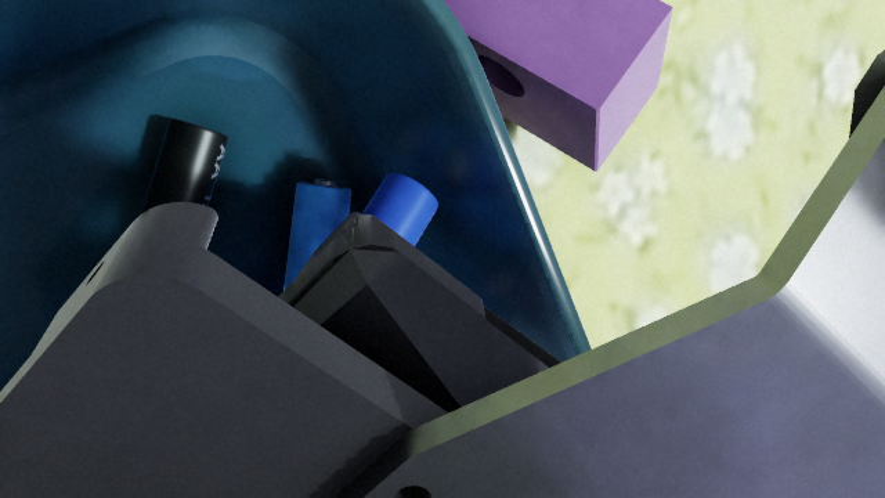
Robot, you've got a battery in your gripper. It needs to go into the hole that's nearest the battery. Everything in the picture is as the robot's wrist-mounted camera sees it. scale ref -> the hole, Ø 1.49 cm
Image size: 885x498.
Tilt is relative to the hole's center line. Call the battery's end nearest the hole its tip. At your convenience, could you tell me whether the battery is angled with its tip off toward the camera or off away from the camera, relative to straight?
Away
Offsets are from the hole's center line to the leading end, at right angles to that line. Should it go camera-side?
No.
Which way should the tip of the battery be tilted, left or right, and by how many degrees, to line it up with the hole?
Right, 5 degrees
